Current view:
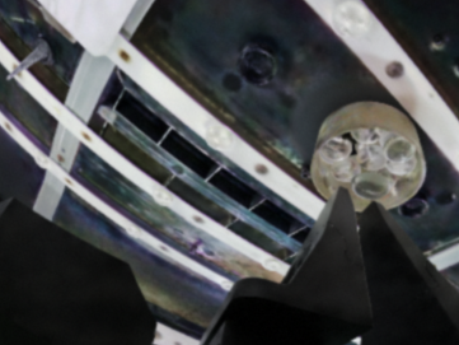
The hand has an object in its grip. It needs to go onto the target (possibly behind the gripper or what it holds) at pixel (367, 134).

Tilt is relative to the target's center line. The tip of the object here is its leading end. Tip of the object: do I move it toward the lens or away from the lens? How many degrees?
Away from the lens, 12°

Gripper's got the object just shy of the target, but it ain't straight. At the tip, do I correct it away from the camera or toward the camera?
Away

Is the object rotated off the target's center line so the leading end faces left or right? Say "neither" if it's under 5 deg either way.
right

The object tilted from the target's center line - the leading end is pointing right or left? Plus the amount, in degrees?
right, 8 deg
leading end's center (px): (370, 183)
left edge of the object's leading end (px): (350, 181)
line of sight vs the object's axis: 57 deg
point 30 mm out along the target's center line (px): (368, 180)

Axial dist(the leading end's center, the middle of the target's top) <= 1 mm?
no
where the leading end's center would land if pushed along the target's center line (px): (369, 134)
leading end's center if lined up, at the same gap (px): (368, 183)
